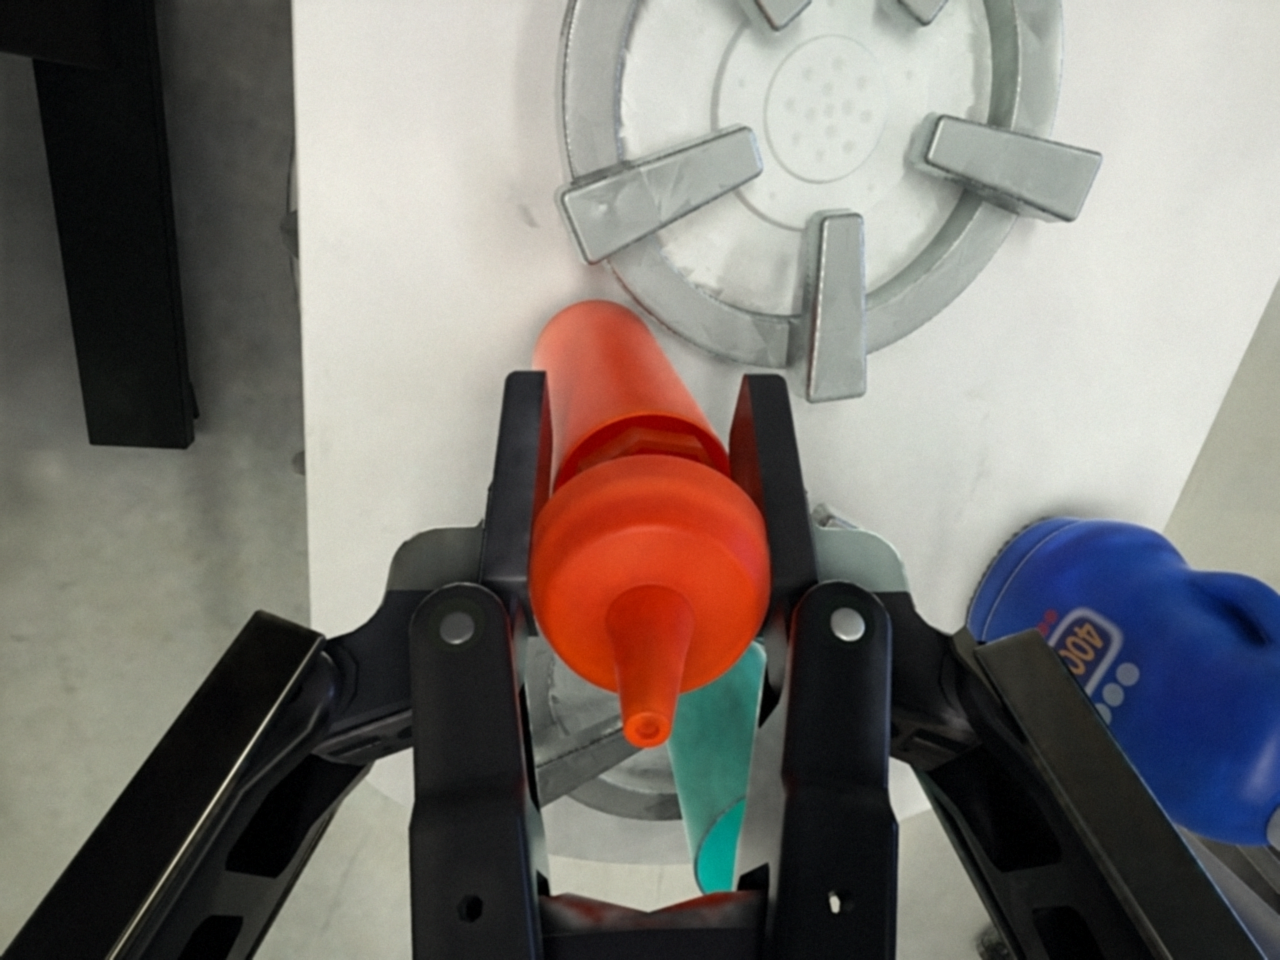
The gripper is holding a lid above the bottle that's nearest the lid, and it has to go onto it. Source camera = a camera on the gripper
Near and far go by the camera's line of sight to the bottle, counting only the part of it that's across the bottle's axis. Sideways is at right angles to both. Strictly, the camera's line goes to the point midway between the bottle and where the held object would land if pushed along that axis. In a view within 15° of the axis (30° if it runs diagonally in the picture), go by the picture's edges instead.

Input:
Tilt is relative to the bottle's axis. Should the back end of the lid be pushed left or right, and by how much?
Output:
Right, 10°

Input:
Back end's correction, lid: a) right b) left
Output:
a

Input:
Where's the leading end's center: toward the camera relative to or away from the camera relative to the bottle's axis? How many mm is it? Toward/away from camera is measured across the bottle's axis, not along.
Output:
Toward, 6 mm

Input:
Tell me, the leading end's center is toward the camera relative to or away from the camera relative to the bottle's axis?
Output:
Toward
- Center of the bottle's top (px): (654, 515)
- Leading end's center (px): (649, 564)
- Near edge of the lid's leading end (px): (600, 461)
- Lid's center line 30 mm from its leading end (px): (658, 709)
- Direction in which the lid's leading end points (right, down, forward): [-0.02, -0.42, 0.91]
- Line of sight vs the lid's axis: 32 degrees

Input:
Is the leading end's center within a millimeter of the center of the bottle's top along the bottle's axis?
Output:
No
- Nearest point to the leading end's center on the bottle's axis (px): (688, 582)
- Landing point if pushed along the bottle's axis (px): (620, 499)
